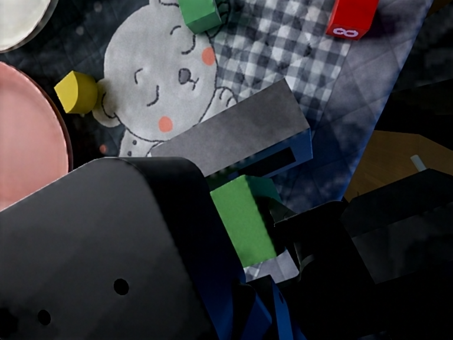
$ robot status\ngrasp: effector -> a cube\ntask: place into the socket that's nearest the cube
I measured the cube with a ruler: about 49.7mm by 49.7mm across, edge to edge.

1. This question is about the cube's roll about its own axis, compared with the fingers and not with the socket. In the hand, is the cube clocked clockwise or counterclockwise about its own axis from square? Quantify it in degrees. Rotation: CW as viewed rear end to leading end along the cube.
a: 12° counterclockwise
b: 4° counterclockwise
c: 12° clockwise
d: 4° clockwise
a
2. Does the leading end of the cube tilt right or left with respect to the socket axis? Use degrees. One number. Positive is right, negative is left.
-1
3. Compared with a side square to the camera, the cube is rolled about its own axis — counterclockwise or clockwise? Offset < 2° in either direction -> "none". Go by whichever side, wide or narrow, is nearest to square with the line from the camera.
Counterclockwise
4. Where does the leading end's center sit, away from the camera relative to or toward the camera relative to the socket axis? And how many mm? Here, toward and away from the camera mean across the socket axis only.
Can't tell exactly from this view: somewhere between 30.0 mm toward and 16.0 mm toward. I'd look again from closer, or from another side.
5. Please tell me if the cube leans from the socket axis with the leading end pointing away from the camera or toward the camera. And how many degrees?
0°
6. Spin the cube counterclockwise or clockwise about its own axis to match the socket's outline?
Clockwise
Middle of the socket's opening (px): [263, 168]
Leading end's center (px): [230, 191]
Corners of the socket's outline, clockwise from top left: [223, 177], [290, 146], [296, 161], [243, 184]
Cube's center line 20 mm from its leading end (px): [240, 217]
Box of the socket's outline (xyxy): [223, 146, 296, 184]
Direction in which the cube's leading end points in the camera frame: [-0.35, -0.89, 0.28]
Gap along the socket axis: 11.3 mm
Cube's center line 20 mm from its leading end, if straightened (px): [240, 217]
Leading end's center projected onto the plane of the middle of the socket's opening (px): [224, 177]
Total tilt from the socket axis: 1°
